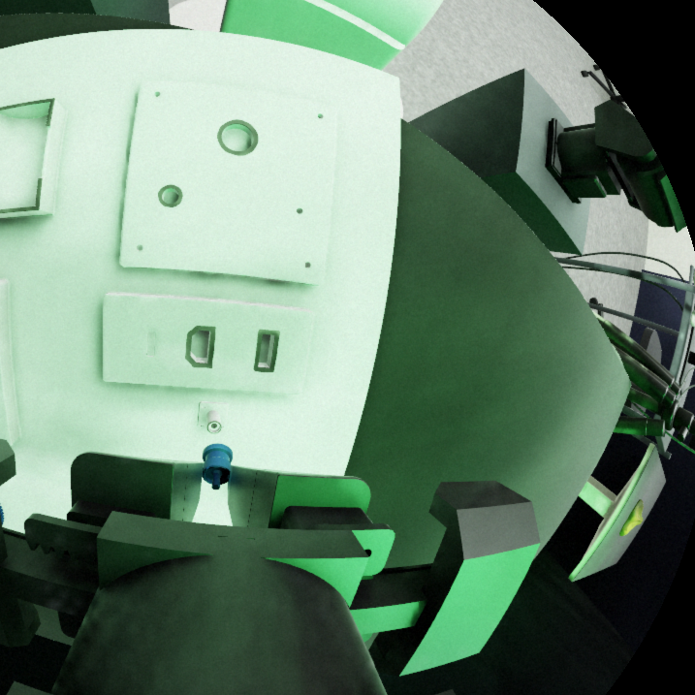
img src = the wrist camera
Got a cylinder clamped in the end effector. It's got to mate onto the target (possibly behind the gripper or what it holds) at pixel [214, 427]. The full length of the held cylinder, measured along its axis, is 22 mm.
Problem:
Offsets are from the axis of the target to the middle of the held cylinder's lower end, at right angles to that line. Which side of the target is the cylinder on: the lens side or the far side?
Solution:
the lens side
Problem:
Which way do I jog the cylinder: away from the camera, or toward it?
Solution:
away
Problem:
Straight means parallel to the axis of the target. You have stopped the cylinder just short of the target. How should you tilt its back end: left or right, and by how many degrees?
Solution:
Right, 7°
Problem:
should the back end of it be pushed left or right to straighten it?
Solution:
right
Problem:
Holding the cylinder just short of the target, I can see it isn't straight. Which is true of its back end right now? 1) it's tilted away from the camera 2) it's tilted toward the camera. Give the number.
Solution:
1
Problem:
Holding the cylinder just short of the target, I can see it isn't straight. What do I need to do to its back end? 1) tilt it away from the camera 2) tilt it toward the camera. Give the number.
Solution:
2
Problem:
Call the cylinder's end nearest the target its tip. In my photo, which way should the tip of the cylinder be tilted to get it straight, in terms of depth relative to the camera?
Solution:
Away from the camera
